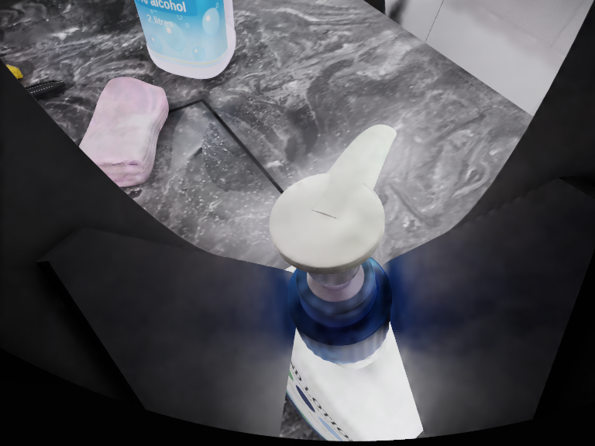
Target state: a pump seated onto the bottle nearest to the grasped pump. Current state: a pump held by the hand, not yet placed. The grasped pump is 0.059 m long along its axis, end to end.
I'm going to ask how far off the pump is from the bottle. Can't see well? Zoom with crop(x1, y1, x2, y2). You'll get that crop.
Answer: crop(200, 90, 510, 400)
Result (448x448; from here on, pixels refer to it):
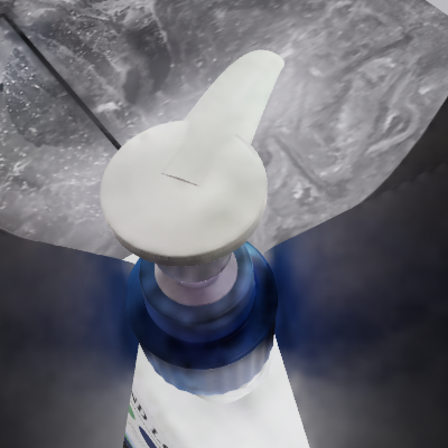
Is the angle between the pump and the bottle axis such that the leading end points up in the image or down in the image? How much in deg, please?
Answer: down, 4°
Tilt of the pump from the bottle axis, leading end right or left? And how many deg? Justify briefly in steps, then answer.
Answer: Leading end at [206, 328]
50 mm back along its center line: [186, 208]
If it were straight, that would be at [279, 227]
The difference has a component of 87.4 px left
At about 6.74 px/mm, that's 87.4 / 6.74 = 13.0 mm
Its tail end leans asin(13.0 / 50) = 15° that way, so its leading end points right
Answer: right, 15°
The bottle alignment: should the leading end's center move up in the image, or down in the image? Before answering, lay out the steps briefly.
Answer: Leading end at [206, 328], bottle at [226, 346]
Gap along the axis ≈ 28.0 mm
Pushed straight on, it lands at [185, 356]
Its miss has a component of 11.2 px down in the image
Scale that way ≈ 3.63 px/mm
Offset = 11.2 / 3.63 = 3.1 mm
Answer: up
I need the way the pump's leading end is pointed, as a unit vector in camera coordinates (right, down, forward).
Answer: [0.17, 0.58, 0.80]
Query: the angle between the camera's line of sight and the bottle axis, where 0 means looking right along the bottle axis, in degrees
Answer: 21°
